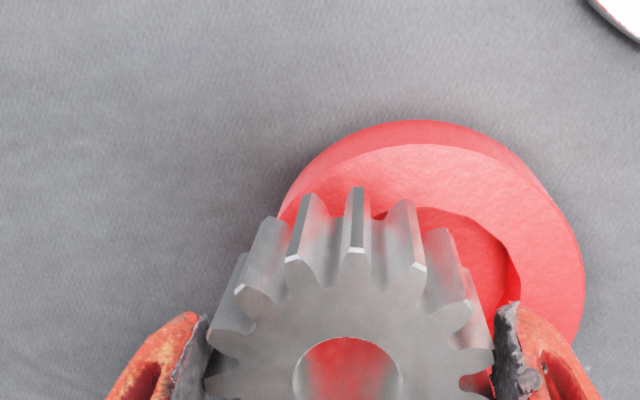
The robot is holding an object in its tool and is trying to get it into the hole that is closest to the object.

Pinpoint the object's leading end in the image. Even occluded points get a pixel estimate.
x=351, y=297
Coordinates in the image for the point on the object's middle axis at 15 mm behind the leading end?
x=349, y=344
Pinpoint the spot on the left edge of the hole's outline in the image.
x=317, y=302
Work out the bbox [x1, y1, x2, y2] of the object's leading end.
[234, 185, 470, 395]
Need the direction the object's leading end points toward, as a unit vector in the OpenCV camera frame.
[0.07, -0.35, 0.94]
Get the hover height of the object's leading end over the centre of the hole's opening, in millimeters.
27.0 mm
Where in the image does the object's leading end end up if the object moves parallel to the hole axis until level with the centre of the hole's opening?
x=356, y=237
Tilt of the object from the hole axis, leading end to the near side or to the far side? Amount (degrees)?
0°
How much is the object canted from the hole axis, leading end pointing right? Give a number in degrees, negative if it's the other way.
-1
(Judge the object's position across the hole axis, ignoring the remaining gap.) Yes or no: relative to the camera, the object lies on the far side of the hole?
No
